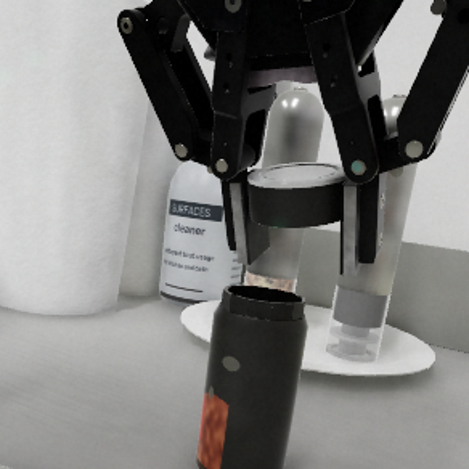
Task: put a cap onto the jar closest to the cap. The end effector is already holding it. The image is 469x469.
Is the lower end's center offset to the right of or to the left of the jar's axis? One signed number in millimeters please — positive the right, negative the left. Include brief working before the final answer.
Lower end at (300, 213), jar at (264, 293)
Gap along the axis ≈ 35.0 mm
Pushed straight on, it lands at (287, 296)
Its miss has a component of 23.1 px to the right
Scale that way ≈ 2.35 px/mm
Offset = 23.1 / 2.35 = 9.8 mm
Answer: +9.8
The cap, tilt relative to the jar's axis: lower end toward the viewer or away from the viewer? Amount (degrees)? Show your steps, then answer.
If it were straight, the cap would be seen about 89° from end-on
It's seen about 75° from end-on
Its upper end leans 89 - 75 = 14° toward the viewer, so its lower end points away from the viewer
Answer: away, 14°
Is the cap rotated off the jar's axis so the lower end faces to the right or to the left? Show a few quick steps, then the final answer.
Lower end at (300, 213)
10 mm back along its center line: (299, 189)
If it were straight, that would be at (304, 188)
The difference has a component of 4.5 px to the left
At about 2.49 px/mm, that's 4.5 / 2.49 = 1.8 mm
Its upper end leans asin(1.8 / 10) = 10° that way, so its lower end points to the right
Answer: right
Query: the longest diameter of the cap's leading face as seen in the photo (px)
101 px
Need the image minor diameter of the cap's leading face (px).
27 px
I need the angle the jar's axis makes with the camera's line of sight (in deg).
80°
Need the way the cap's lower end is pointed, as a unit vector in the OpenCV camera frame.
[0.08, 0.89, 0.44]
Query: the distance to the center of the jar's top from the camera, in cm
21.0 cm
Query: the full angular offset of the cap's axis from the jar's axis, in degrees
18°
